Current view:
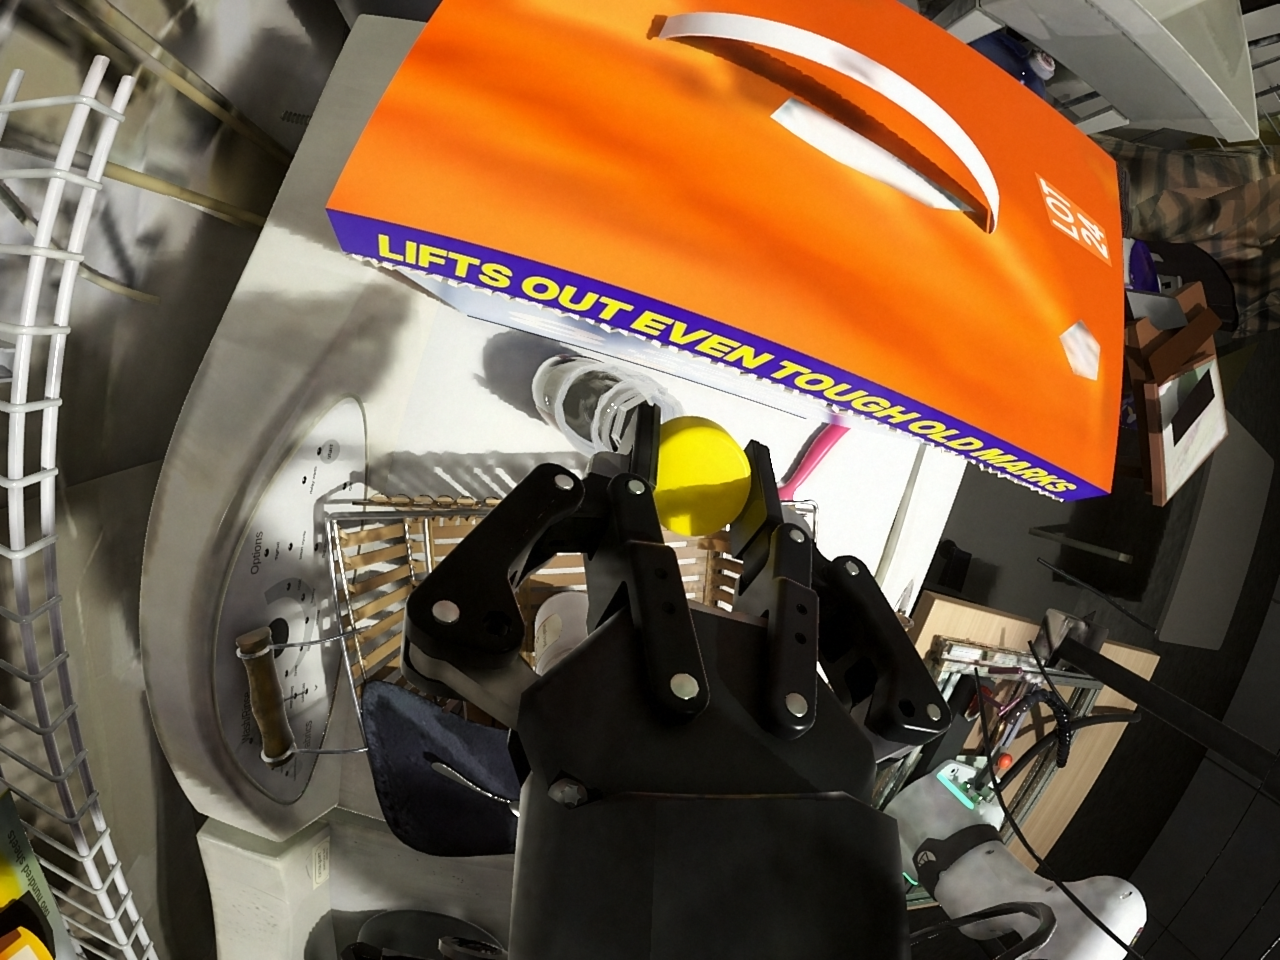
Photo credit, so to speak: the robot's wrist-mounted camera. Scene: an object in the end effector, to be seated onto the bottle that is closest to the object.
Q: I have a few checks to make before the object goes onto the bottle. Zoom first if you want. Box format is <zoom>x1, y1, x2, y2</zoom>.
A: <zoom>600, 350, 800, 550</zoom>
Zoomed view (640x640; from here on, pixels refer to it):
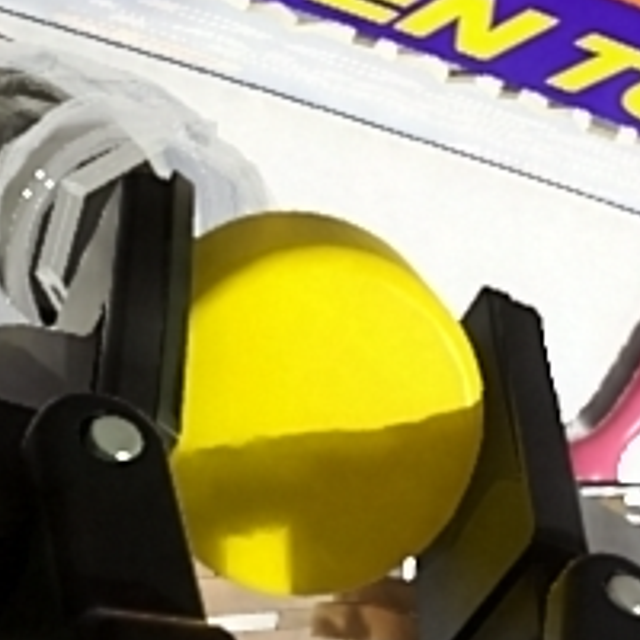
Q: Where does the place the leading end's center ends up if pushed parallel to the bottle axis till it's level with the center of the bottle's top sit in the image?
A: [219, 337]
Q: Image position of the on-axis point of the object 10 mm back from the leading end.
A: [305, 410]
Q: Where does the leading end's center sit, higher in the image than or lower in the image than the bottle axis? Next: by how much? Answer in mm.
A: 8.6 mm lower
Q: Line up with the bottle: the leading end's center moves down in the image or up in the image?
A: Up
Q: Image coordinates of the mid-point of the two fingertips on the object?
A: [298, 306]
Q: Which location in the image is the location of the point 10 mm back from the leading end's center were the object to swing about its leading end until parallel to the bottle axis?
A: [311, 398]
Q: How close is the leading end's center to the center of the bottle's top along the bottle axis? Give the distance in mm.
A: Hard to tell when looking along the axis: about 20 to 44 mm. A look from the side would help.
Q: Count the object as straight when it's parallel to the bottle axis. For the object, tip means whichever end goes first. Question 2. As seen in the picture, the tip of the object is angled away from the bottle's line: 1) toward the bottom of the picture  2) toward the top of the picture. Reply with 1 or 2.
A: 2
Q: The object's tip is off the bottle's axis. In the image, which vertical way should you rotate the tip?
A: Down
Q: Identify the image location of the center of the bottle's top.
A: [176, 265]
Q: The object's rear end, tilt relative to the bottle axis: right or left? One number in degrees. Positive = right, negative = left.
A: -3.2
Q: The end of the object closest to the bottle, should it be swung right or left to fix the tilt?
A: It should be swung left.
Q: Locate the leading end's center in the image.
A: [285, 381]
